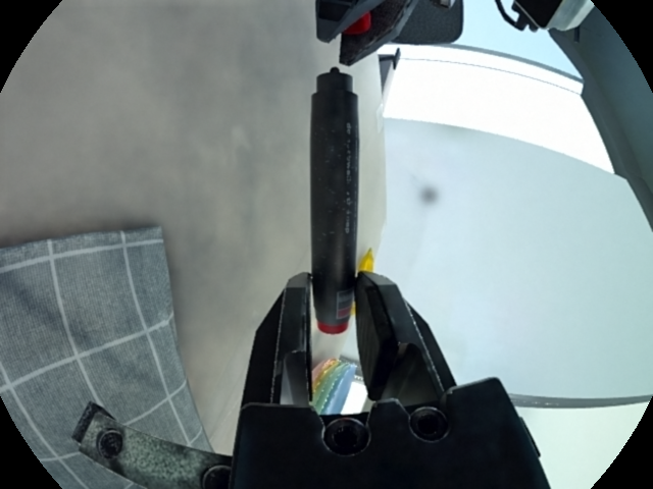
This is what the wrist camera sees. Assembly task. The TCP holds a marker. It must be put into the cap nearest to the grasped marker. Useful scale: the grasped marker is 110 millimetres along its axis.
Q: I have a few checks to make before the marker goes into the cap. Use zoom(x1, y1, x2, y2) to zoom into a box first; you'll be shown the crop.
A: zoom(230, 0, 490, 260)
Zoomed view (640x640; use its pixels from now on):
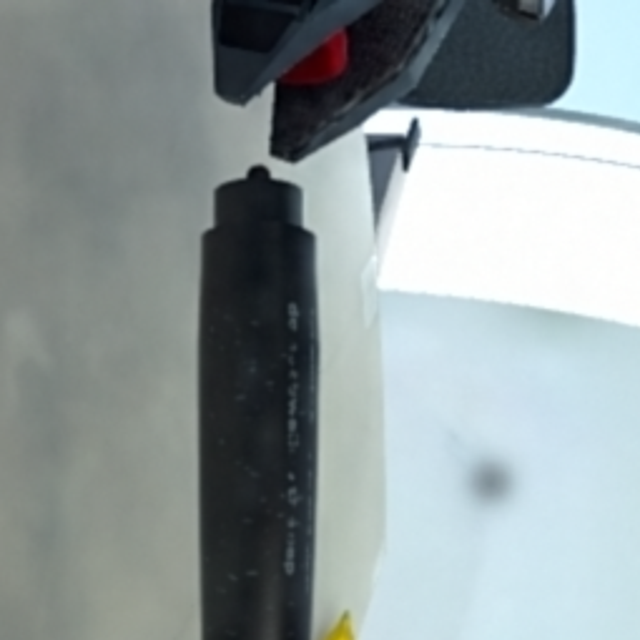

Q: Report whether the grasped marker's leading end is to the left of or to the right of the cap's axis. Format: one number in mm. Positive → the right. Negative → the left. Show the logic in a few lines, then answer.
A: Leading end at [258, 164], cap at [291, 58]
Gap along the axis ≈ 24.2 mm
Pushed straight in, it lands at [271, 46]
Its miss has a component of 20.9 px to the left
Scale that way ≈ 6.05 px/mm
Offset = 20.9 / 6.05 = 3.5 mm
Answer: -3.5

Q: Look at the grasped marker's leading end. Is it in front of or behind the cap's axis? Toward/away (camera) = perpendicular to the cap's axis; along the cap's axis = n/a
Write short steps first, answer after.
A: Leading end at [258, 164], cap at [291, 58]
Gap along the axis ≈ 24.2 mm
Pushed straight in, it lands at [271, 46]
Its miss has a component of 9.6 px toward the viewer
Scale that way ≈ 2.96 px/mm
Offset = 9.6 / 2.96 = 3.2 mm
Answer: in front

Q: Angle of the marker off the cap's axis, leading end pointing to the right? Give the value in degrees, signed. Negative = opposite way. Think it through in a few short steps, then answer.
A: Leading end at [258, 164]
50 mm back along its center line: [258, 473]
If it were straight, that would be at [229, 471]
The difference has a component of 29.1 px to the right
At about 6.51 px/mm, that's 29.1 / 6.51 = 4.5 mm
Its tail end leans asin(4.5 / 50) = 5° that way, so its leading end points to the left
Answer: -5

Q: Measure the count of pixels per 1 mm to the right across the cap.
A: 6.0

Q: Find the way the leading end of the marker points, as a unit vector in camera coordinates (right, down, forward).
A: [0.00, -0.96, -0.29]
